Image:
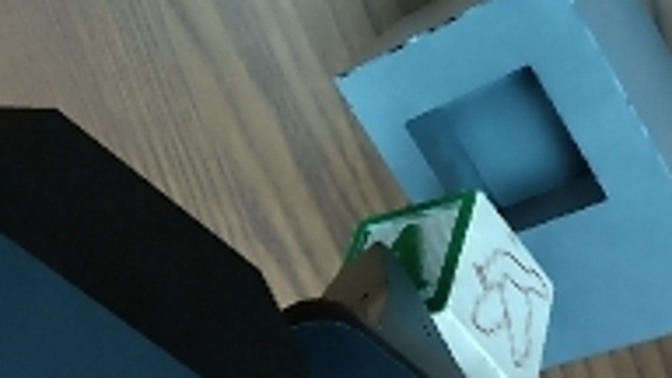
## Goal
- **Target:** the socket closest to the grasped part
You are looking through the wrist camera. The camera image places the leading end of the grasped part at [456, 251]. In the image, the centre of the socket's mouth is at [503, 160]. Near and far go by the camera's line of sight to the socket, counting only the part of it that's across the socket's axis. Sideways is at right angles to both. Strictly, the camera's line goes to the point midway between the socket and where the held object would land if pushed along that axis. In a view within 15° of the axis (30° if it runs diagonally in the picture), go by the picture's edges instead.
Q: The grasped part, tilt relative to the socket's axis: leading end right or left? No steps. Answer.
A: left
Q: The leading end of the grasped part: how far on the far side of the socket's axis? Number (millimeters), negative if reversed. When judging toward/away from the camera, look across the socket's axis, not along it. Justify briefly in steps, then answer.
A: Leading end at [456, 251], socket at [503, 160]
Gap along the axis ≈ 22.4 mm
Pushed straight in, it lands at [488, 198]
Its miss has a component of 39.5 px farther from the camera
Scale that way ≈ 3.81 px/mm
Offset = 39.5 / 3.81 = 10.4 mm
Answer: 10.4
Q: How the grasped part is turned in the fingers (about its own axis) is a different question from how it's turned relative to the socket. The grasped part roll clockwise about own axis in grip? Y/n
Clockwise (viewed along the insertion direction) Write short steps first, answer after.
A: Across its leading end, its midline runs from [398, 265] to [519, 235]
Square in the fingers, that would run from [406, 273] to [511, 227]
So it's rolled about 11° clockwise
Answer: yes
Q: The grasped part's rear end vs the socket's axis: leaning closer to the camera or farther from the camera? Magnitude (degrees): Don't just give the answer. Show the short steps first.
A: If it were straight, the grasped part would be seen about 38° from end-on
It's seen about 51° from end-on
Its rear end leans 51 - 38 = 13° farther from the camera, so its leading end points closer to the camera
Answer: farther, 13°
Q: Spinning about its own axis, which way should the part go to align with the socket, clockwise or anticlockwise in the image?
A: It should go anticlockwise.
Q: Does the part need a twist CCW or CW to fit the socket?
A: It needs a 4° twist CCW.
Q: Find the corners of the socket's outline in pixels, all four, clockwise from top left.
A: [402, 123], [529, 63], [609, 199], [479, 246]
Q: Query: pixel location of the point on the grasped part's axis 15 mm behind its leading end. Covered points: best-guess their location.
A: [440, 310]
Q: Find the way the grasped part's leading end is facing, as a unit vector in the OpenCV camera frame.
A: [0.25, -0.66, 0.71]
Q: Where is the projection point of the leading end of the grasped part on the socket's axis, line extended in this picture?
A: [471, 211]
